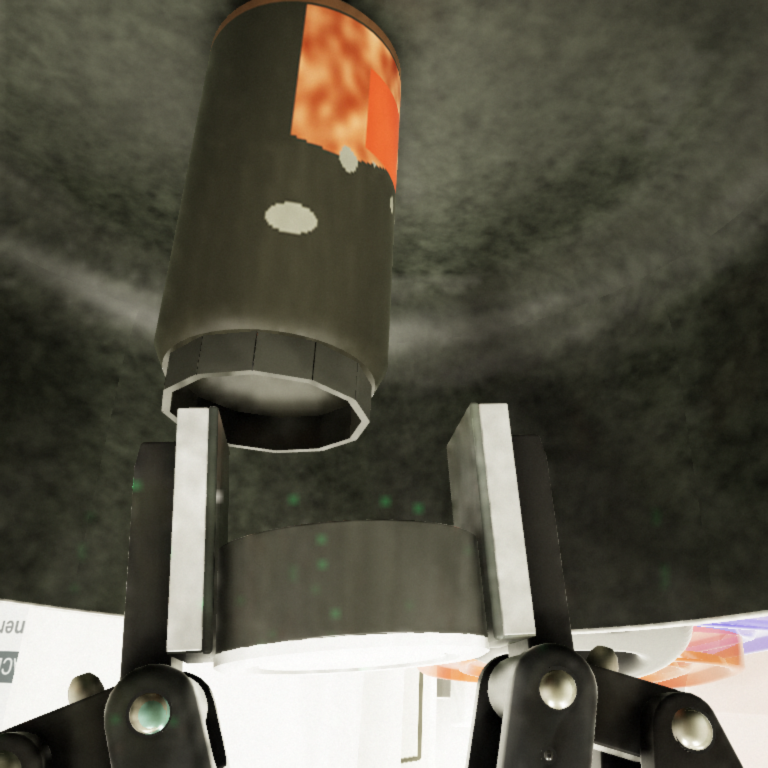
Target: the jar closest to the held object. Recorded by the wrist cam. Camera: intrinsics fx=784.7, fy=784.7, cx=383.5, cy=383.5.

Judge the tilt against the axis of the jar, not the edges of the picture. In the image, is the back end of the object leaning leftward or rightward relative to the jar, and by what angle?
Rightward, 6.5°

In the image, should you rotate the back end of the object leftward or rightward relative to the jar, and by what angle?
Leftward, 6.5°

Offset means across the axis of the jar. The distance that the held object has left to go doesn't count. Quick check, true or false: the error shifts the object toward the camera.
True

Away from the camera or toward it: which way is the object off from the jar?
toward

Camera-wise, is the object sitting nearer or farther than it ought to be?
nearer

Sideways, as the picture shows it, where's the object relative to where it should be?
Too far right

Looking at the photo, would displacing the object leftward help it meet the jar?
Yes

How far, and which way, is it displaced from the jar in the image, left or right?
15.4 mm right
